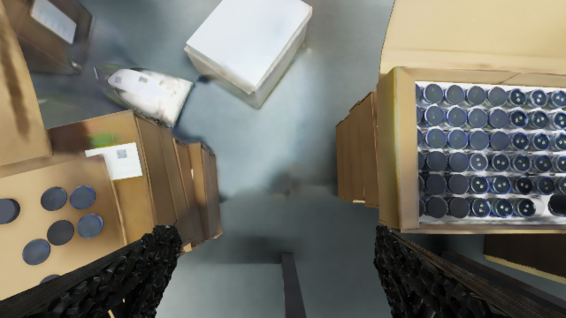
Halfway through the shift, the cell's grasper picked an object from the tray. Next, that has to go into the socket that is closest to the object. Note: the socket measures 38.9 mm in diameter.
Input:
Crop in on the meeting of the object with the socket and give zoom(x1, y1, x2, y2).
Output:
zoom(466, 150, 566, 250)
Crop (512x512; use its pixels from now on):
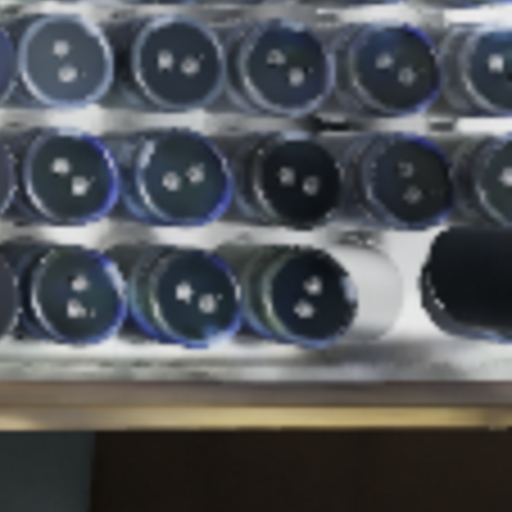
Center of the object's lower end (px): (465, 276)
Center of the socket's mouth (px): (356, 290)
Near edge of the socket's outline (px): (308, 284)
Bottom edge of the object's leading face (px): (472, 330)
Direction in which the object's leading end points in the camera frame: [-0.15, 0.16, 0.98]
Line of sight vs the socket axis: 54°
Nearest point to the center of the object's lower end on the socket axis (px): (449, 302)
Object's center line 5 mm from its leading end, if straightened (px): (484, 279)
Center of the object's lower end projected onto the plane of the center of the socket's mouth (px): (371, 266)

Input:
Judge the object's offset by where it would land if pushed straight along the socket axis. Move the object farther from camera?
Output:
No

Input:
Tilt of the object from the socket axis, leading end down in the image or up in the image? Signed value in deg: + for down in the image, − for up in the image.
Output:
6

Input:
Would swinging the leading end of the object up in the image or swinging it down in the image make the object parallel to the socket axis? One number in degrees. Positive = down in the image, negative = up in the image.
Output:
-6

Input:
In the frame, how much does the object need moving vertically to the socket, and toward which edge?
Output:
9.9 mm, toward the bottom edge

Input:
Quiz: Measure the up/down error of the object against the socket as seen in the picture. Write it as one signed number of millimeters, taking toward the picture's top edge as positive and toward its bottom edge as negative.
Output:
+9.9 mm

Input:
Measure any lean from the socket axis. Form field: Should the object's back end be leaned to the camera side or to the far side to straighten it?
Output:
The back end should be leaned 6° to the camera side.

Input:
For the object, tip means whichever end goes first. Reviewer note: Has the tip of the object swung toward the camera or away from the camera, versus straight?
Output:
The tip has swung 6° toward the camera.
